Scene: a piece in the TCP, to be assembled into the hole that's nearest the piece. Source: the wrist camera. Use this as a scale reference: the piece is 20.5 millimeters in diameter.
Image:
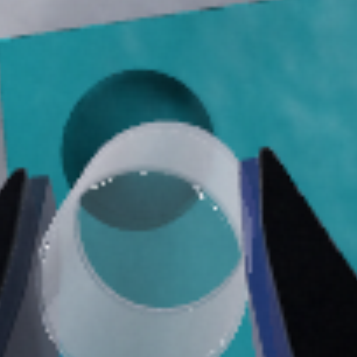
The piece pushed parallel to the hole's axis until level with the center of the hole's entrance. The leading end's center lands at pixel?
[177, 177]
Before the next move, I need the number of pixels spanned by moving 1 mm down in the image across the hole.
7.4
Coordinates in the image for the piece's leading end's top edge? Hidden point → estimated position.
[165, 121]
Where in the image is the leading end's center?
[164, 216]
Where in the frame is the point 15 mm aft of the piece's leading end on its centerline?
[151, 250]
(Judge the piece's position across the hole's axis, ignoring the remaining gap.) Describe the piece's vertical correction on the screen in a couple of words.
Move it up
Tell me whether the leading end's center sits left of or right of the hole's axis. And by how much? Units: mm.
6 mm right
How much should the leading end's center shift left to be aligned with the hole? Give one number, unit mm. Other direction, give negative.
6
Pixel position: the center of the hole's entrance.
[138, 148]
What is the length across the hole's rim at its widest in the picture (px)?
162
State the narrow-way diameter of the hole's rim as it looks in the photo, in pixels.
153
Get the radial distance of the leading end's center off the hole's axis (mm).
7
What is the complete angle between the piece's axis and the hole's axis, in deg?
3
